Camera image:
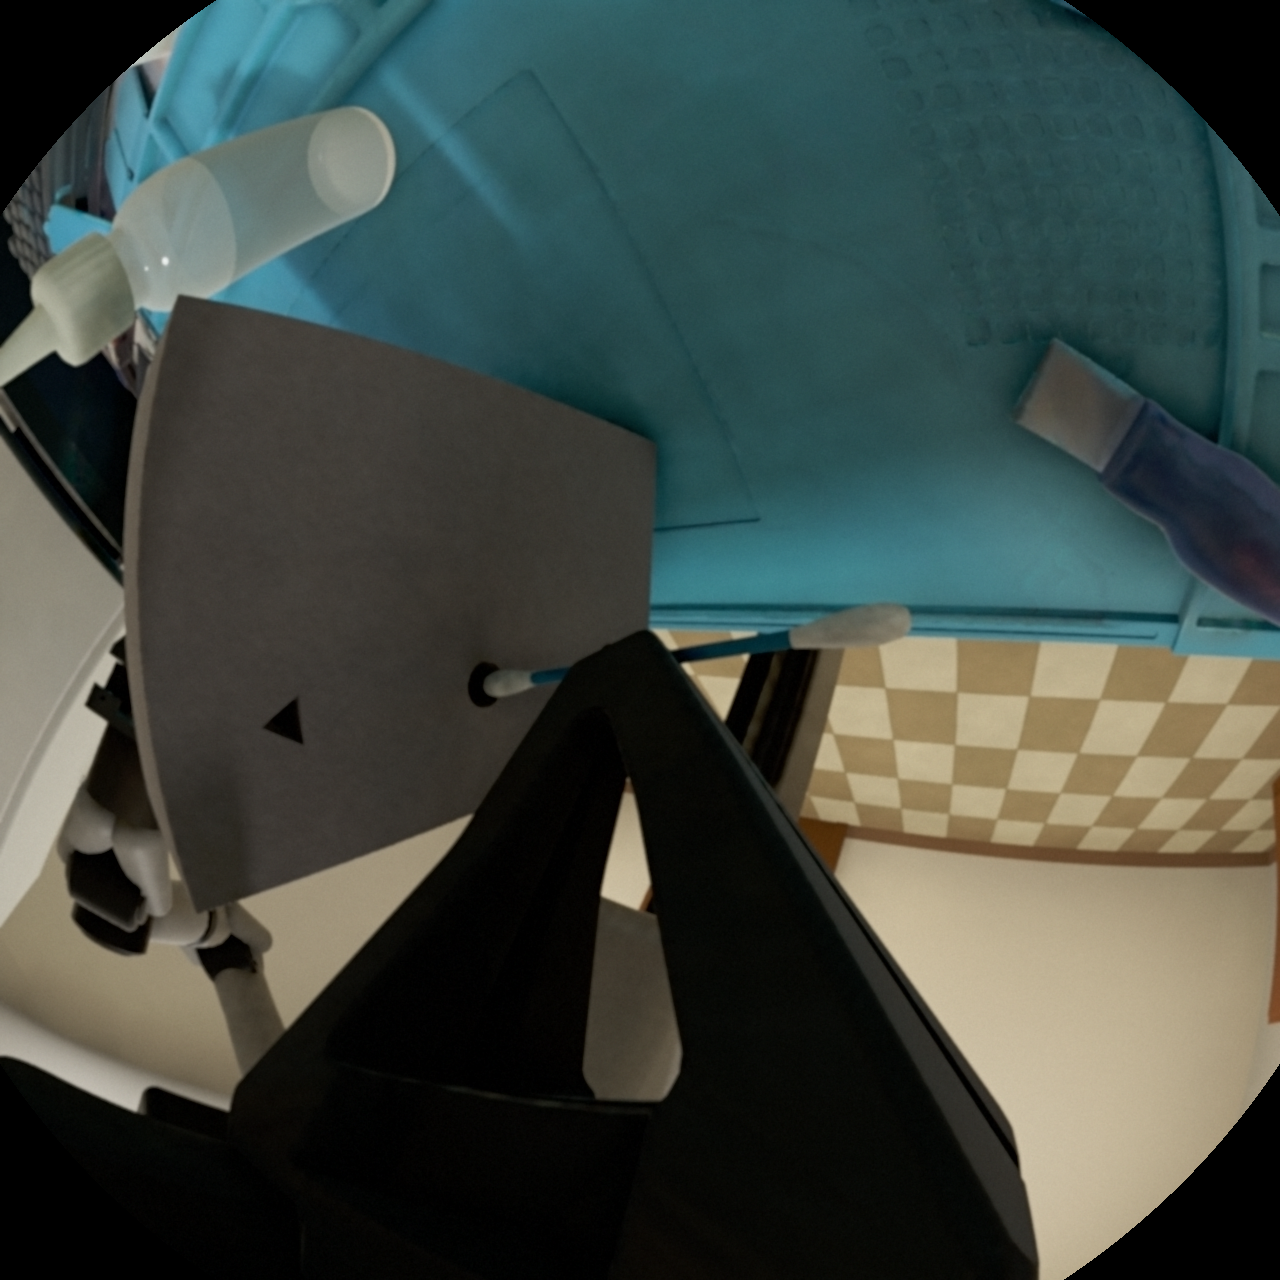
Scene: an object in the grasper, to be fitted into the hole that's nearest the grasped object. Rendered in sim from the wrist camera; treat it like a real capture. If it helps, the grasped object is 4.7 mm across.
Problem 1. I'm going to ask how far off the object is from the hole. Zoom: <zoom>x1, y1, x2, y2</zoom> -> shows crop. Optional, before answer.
<zoom>430, 590, 620, 780</zoom>
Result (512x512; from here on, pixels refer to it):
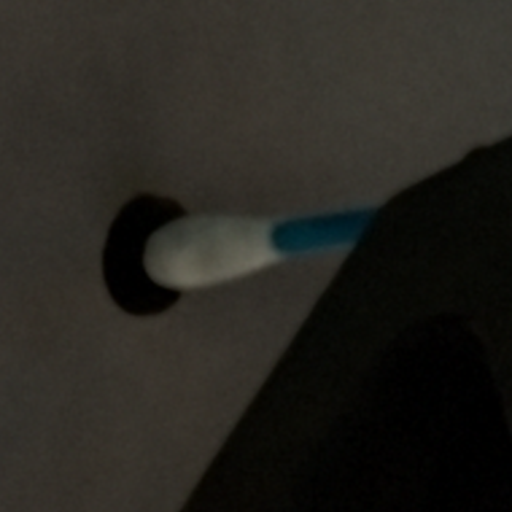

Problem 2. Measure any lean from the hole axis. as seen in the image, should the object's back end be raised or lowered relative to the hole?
it should be lowered.

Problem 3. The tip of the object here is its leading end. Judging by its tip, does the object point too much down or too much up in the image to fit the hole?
down

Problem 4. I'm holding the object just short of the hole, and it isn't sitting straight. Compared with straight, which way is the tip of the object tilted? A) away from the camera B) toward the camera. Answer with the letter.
A
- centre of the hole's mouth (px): [150, 256]
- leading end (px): [155, 257]
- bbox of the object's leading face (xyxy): [132, 229, 178, 285]
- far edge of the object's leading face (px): [177, 261]
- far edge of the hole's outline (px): [195, 266]
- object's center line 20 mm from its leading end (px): [340, 229]
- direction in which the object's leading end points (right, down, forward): [-0.78, 0.15, 0.61]
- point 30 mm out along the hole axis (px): [492, 333]

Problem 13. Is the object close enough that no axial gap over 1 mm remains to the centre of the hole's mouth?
yes
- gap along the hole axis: 0.3 mm
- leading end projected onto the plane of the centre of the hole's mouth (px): [153, 256]
